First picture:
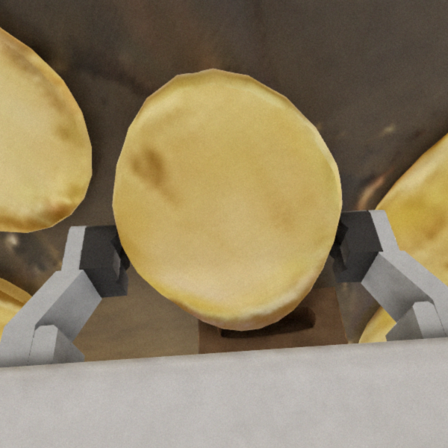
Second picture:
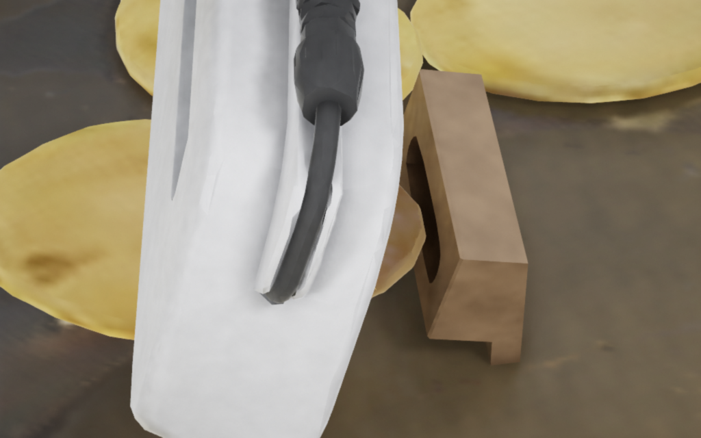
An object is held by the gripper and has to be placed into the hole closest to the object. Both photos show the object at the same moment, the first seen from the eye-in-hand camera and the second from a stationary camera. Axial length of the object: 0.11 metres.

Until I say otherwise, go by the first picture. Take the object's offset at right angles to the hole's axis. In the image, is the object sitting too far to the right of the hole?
No
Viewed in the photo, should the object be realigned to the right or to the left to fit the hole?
Right
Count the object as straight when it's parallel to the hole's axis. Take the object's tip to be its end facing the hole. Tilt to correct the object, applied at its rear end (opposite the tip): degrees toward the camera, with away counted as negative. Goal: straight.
5°
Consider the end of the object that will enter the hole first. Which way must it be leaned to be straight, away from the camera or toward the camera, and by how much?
Away from the camera, 5°
